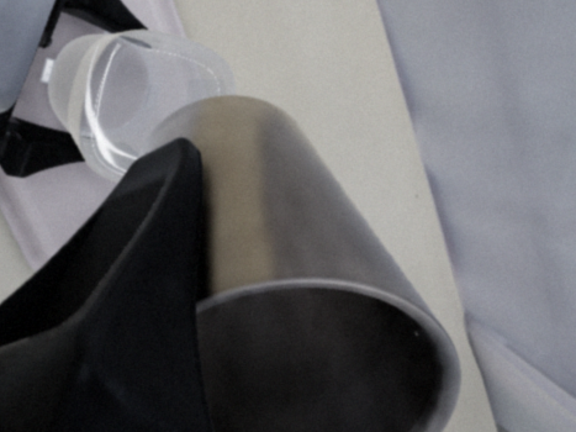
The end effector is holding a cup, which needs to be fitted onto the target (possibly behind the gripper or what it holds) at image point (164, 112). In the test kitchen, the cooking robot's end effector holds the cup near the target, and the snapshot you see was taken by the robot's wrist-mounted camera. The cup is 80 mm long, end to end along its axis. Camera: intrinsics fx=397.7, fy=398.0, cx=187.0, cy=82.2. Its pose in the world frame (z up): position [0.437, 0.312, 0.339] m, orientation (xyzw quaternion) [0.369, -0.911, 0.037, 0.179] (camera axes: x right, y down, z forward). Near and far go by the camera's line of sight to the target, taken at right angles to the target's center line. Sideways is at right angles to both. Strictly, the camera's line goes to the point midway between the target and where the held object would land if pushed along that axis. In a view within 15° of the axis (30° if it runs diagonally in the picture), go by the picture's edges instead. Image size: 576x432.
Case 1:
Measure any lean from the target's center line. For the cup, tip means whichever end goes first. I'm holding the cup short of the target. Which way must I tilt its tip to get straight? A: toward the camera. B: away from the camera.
A

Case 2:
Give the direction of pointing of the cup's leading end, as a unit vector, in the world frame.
[-0.01, -0.41, -0.91]

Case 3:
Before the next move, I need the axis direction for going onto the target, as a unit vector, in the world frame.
[0.00, 0.00, -1.00]

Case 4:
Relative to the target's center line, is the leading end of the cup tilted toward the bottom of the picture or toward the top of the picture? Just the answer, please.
Up

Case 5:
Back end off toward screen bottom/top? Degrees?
Toward screen bottom, 23.4°

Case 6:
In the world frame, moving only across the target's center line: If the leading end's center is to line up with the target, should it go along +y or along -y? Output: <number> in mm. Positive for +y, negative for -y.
-4

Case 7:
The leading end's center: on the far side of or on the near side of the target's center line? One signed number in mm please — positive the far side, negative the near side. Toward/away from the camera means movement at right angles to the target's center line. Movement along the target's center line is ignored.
28

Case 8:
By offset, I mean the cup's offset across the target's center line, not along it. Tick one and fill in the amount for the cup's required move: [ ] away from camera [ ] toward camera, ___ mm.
Toward camera, 28 mm
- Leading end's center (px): [226, 179]
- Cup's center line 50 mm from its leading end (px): [252, 288]
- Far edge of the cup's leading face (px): [293, 220]
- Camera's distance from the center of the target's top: 16.3 cm
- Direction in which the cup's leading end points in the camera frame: [-0.05, -0.35, 0.93]
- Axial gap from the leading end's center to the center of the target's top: 20 mm
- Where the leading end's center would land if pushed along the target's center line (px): [205, 165]
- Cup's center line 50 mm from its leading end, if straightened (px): [310, 234]
